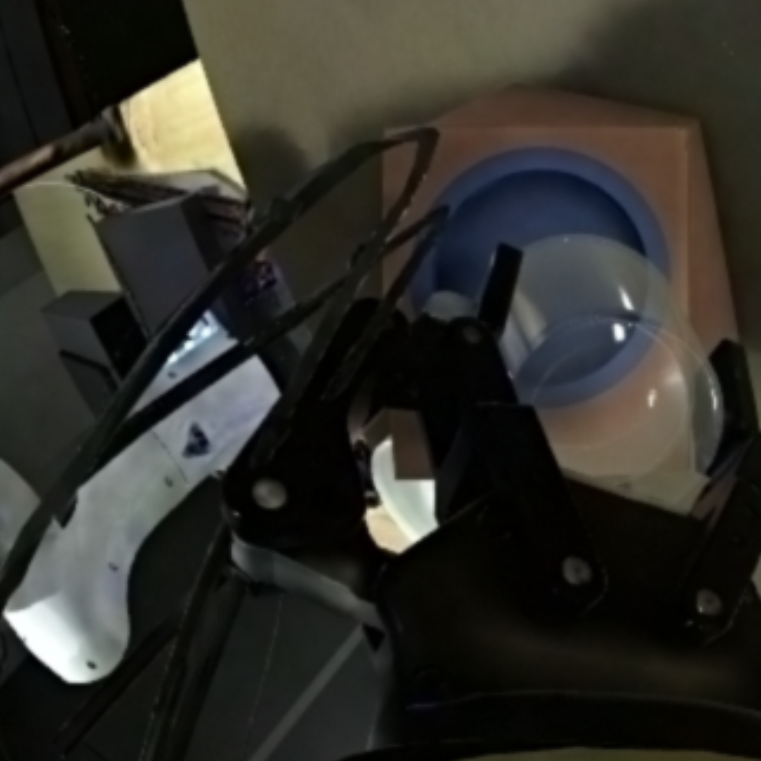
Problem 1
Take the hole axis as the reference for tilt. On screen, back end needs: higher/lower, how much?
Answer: Higher, 6°
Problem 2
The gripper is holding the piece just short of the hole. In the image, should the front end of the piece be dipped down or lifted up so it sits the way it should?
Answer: down
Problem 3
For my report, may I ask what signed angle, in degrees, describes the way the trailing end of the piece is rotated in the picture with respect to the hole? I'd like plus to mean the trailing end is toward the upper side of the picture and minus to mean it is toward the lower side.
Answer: -6°
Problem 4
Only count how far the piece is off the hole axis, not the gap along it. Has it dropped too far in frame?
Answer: Yes
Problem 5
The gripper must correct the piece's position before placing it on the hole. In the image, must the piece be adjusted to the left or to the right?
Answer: To the left
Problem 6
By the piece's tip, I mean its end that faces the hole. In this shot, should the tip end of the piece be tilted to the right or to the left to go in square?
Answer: It should be tilted to the right.
